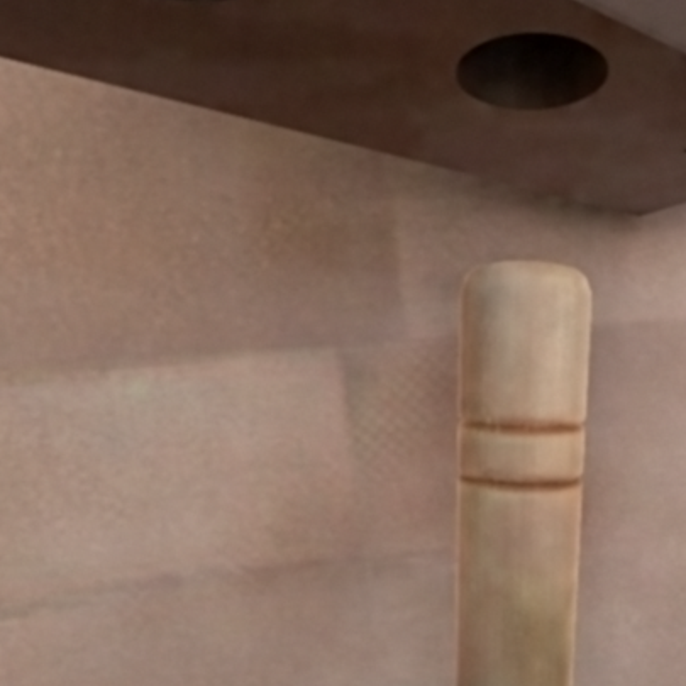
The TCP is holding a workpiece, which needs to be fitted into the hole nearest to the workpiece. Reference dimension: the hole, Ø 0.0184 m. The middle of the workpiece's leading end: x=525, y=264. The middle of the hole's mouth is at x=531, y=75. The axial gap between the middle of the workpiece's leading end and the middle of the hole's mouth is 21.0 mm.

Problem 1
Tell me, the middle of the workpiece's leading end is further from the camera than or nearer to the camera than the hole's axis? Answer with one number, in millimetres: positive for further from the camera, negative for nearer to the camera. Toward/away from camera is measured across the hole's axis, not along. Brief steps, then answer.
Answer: Leading end at x=525, y=264, hole at x=531, y=75
Gap along the axis ≈ 21.0 mm
Pushed straight in, it lands at x=528, y=93
Its miss has a component of 17.3 px further from the camera
Scale that way ≈ 3.95 px/mm
Offset = 17.3 / 3.95 = 4.4 mm
Answer: 4.4
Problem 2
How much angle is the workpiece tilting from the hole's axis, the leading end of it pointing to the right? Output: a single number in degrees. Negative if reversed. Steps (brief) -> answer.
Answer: Leading end at x=525, y=264
50 mm back along its center line: x=517, y=626
If it were straight, that would be at x=518, y=636
The difference has a component of 1.6 px to the left
At about 7.07 px/mm, that's 1.6 / 7.07 = 0.2 mm
Its back end leans asin(0.2 / 50) = 0° that way
Answer: 0
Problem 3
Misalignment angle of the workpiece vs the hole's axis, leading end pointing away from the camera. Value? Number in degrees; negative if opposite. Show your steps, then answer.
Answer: If it were straight, the workpiece would be seen about 78° from end-on
It's seen about 83° from end-on
Its back end leans 83 - 78 = 5° further from the camera, so its leading end points nearer to the camera
Answer: -5
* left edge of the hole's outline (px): x=454, y=76
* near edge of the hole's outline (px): x=532, y=32
